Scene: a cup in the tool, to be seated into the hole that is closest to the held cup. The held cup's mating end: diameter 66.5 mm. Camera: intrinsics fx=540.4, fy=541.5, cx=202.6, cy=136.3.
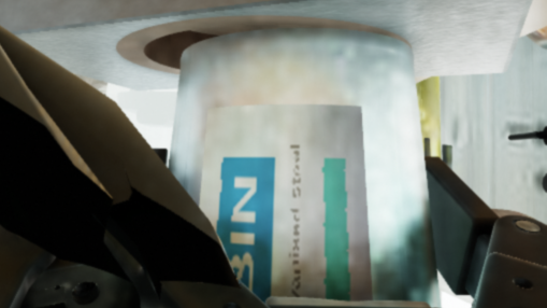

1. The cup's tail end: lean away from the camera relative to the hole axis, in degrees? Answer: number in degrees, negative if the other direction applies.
-0.7
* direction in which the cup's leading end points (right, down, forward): [0.02, -1.00, 0.08]
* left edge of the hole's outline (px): (146, 56)

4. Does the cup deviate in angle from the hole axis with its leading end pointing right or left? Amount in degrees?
left, 0.4 degrees
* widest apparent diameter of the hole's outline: 237 px
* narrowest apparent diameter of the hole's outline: 52 px

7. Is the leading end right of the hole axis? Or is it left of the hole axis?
right

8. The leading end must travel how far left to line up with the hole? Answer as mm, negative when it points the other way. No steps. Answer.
10
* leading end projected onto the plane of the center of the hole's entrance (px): (293, 55)
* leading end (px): (293, 58)
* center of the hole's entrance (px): (259, 56)
